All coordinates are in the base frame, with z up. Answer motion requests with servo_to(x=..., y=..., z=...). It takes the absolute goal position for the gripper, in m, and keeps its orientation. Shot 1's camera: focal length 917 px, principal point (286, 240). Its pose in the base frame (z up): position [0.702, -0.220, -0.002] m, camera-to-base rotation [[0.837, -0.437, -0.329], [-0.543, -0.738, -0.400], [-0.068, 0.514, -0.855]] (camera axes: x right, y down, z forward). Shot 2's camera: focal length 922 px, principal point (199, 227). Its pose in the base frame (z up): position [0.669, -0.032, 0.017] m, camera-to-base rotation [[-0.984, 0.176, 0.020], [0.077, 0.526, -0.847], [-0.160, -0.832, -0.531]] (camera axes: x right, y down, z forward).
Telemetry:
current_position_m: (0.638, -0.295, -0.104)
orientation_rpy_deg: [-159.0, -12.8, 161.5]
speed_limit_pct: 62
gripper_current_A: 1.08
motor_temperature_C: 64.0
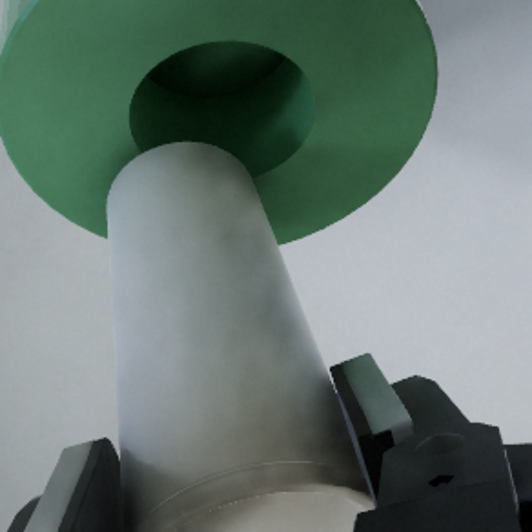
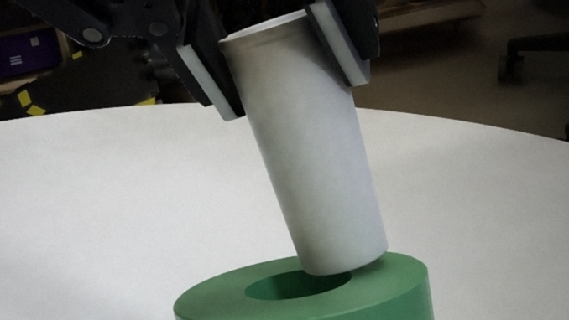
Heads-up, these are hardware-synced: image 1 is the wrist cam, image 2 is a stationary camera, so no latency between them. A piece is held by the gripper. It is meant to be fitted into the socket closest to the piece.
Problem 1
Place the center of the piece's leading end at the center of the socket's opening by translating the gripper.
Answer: servo_to(x=0.655, y=-0.285, z=-0.103)
